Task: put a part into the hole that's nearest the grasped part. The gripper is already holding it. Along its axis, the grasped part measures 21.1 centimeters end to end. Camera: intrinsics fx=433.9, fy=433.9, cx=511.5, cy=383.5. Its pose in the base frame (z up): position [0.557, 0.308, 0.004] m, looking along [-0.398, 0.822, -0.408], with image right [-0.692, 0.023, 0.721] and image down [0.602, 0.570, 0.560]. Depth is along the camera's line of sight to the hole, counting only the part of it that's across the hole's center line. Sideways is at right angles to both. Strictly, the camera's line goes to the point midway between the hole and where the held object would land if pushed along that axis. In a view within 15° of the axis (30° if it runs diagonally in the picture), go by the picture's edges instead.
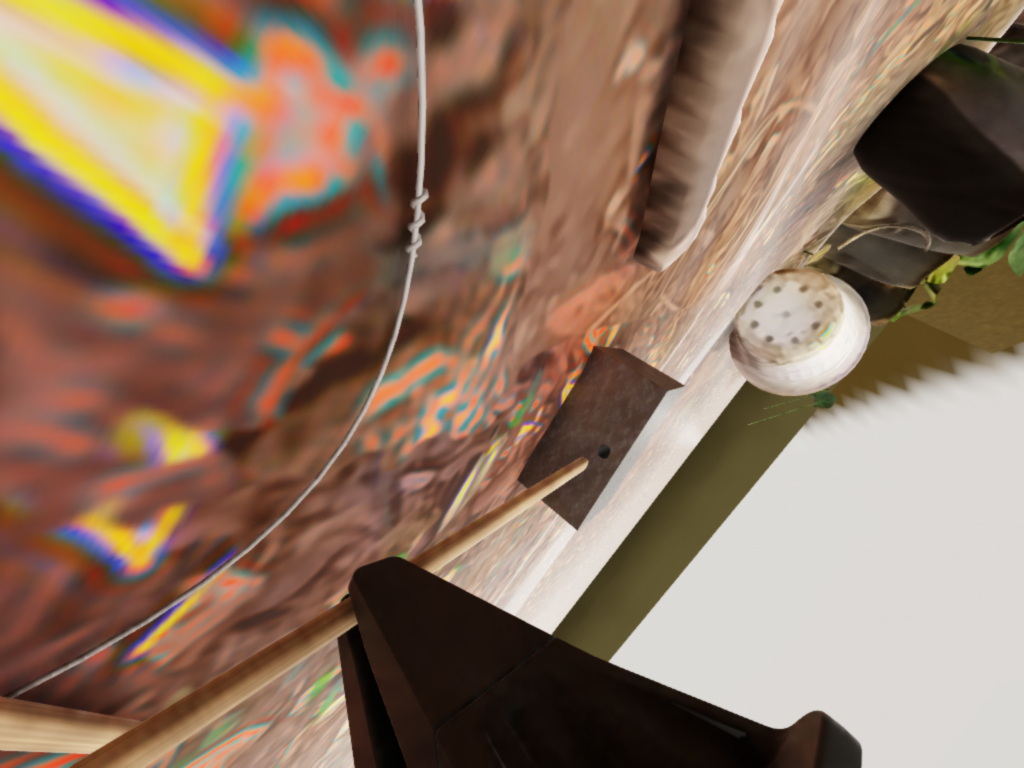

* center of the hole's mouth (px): x=603, y=451
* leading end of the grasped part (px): x=583, y=462
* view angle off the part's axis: 27 degrees
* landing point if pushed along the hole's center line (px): x=592, y=458
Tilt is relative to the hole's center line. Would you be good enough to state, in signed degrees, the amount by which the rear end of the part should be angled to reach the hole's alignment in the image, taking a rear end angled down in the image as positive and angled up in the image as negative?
-2°
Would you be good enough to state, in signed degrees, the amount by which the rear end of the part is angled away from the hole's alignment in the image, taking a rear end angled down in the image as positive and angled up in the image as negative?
+2°
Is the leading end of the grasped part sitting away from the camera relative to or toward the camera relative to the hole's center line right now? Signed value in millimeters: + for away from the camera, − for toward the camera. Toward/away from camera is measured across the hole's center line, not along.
6.3
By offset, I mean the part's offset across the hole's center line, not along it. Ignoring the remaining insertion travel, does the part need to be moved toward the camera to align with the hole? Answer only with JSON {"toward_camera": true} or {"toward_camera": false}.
{"toward_camera": true}
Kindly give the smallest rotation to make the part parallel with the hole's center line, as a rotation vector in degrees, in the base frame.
[1, 1, -2]
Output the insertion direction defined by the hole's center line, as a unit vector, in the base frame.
[-0.73, 0.69, 0.00]
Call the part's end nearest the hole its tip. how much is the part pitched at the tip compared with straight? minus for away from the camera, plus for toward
+2°
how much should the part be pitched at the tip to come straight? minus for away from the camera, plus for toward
-2°
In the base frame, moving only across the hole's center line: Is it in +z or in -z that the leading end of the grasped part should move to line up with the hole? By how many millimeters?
+z, 2.6 mm
